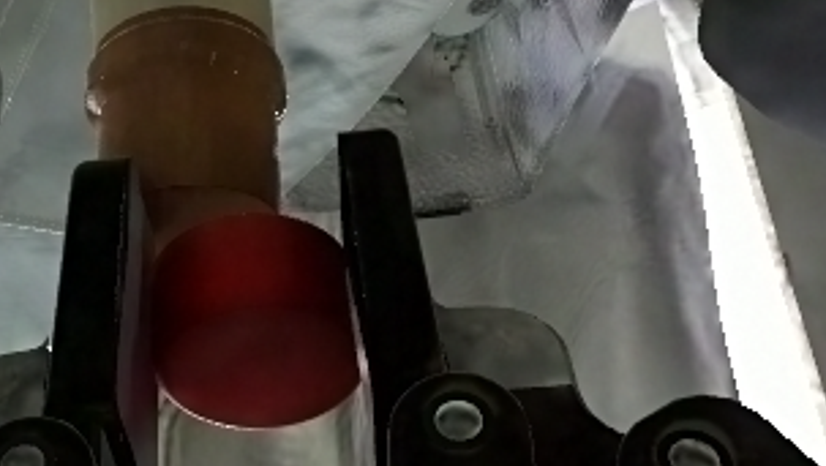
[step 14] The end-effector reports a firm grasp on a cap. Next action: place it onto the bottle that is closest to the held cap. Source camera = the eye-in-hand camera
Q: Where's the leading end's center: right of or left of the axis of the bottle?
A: Right

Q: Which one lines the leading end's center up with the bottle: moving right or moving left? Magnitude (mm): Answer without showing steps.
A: Left, 7.0 mm

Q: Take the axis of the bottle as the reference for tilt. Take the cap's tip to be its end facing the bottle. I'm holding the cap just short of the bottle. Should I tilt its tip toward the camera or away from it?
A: Toward the camera.

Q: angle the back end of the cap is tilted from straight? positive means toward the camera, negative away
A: +12°

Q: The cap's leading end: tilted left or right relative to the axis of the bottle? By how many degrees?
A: Right, 1 degree

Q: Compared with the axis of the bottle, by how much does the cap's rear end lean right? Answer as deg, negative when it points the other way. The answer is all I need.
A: -1

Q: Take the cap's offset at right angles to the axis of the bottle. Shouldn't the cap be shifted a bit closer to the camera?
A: No
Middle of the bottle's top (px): (191, 233)
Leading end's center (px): (252, 284)
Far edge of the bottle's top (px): (194, 275)
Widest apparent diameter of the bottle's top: 183 px
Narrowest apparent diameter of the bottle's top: 90 px
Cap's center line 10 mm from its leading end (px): (254, 354)
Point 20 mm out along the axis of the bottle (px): (195, 386)
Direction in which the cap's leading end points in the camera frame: [-0.01, -0.71, 0.70]
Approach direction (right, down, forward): [-0.03, -0.84, 0.55]
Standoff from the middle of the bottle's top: 8.5 mm
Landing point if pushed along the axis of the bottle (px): (248, 220)
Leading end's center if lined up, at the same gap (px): (192, 295)
